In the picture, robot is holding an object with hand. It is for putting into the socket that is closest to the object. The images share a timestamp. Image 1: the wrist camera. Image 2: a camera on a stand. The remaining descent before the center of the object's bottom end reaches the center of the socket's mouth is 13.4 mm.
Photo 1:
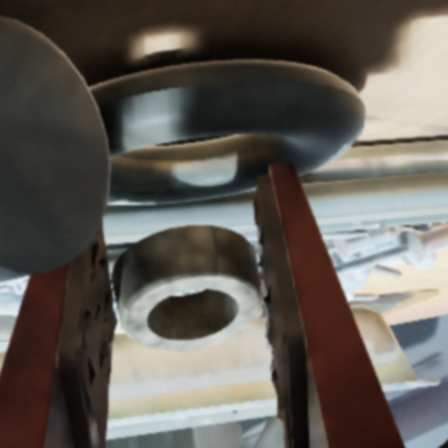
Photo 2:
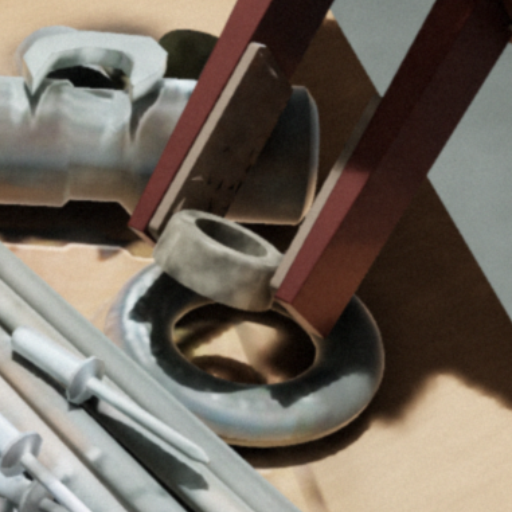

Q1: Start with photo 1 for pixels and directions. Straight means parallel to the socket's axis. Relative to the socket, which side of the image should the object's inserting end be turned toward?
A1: Right

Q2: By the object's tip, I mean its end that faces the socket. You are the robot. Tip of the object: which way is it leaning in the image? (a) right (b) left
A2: b

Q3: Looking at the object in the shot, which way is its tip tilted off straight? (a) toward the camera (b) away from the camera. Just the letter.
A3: b

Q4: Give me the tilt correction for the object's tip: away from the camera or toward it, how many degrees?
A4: Toward the camera, 26.2°

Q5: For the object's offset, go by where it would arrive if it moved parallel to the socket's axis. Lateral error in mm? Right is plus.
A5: -3.9 mm

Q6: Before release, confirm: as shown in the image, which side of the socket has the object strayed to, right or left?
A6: Left

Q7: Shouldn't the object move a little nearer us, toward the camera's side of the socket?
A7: Yes
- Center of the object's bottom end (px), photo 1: (184, 270)
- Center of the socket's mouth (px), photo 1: (196, 170)
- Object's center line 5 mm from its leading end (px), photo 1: (189, 297)
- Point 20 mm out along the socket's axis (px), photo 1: (214, 303)
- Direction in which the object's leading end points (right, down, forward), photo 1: [-0.15, -0.76, 0.63]
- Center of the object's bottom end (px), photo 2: (211, 278)
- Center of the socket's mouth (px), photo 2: (248, 322)
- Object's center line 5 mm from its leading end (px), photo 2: (223, 253)
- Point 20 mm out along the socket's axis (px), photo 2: (263, 236)
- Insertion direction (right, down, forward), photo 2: [-0.12, 0.78, 0.62]
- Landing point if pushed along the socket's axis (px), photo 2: (202, 335)
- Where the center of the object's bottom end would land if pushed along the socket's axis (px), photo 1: (173, 187)

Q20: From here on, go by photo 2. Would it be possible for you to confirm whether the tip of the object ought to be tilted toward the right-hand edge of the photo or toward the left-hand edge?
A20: It ought to be tilted toward the right-hand edge.
